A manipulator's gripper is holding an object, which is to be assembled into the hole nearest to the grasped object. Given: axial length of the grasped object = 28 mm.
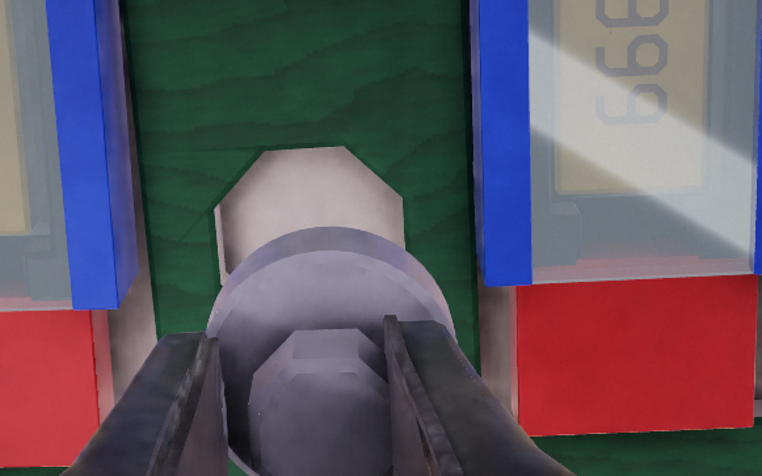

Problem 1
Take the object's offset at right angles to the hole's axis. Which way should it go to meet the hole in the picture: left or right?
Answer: Left

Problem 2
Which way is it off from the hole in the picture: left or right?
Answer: Right

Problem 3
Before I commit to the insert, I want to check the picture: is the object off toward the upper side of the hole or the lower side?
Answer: It's off toward the upper side in the picture.

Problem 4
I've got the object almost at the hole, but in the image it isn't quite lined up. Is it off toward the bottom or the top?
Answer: top

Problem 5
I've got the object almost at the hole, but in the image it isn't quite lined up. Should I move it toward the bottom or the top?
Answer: bottom
